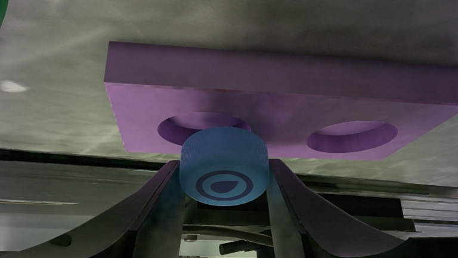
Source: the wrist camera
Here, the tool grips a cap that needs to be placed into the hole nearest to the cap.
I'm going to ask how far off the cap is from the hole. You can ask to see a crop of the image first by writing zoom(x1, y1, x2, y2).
zoom(110, 0, 340, 230)
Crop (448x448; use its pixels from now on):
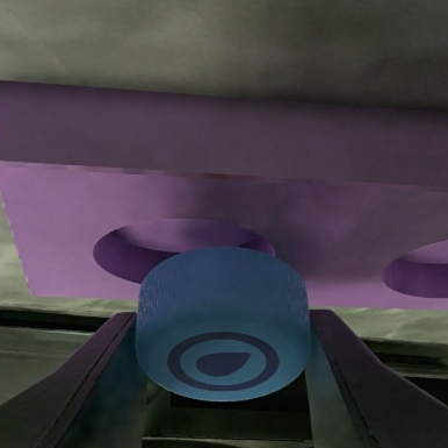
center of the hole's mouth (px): [184, 257]
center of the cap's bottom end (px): [223, 301]
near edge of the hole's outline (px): [182, 218]
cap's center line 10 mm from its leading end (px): [223, 344]
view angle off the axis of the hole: 68 degrees
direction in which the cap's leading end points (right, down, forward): [-0.01, -0.76, 0.64]
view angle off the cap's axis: 54 degrees
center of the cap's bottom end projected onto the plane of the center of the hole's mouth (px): [223, 267]
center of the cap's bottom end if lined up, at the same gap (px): [184, 292]
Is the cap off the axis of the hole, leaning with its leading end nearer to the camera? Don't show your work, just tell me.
no
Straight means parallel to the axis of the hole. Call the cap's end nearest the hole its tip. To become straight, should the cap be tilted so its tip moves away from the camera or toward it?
It should be tilted so its tip moves toward the camera.
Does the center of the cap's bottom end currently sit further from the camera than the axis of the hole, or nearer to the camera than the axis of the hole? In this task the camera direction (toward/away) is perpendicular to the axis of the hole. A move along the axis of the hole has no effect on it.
further
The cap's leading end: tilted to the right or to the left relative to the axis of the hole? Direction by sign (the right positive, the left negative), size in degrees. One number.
+1
